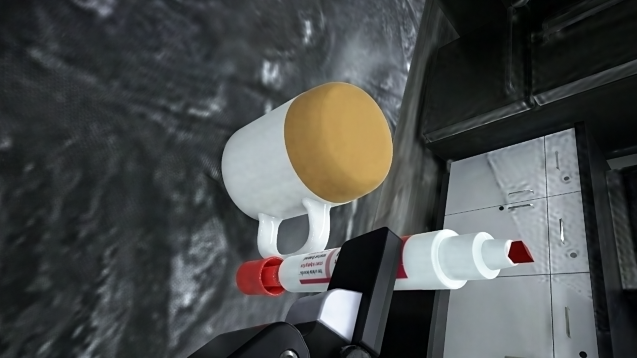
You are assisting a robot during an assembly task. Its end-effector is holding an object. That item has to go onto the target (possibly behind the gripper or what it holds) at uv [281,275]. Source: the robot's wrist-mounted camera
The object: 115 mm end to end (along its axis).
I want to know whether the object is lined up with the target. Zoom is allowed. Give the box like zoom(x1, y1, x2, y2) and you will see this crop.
zoom(250, 230, 360, 340)
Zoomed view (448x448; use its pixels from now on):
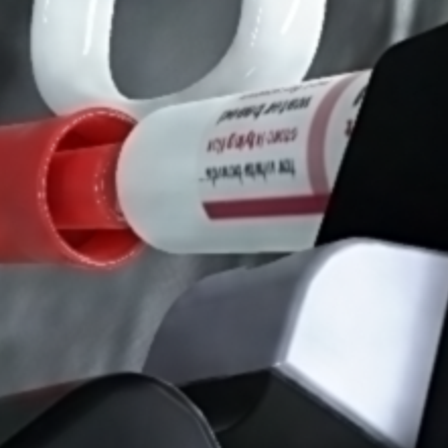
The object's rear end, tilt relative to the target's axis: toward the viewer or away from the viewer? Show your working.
If it were straight, the object would be seen about 39° from end-on
It's seen about 29° from end-on
Its rear end leans 39 - 29 = 10° toward the viewer, so its leading end points away from the viewer
=> toward
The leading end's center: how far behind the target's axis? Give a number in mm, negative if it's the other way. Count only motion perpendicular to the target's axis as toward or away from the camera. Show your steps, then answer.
Leading end at [177, 178], target at [128, 184]
Gap along the axis ≈ 2.0 mm
Pushed straight on, it lands at [167, 179]
Its miss has a component of 39.0 px away from the viewer
Scale that way ≈ 6.75 px/mm
Offset = 39.0 / 6.75 = 5.8 mm
=> 5.8
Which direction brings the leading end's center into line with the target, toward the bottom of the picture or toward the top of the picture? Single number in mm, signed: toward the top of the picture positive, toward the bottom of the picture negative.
-0.2
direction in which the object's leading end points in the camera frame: [-0.54, 0.25, 0.80]
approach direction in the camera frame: [-0.67, 0.23, 0.70]
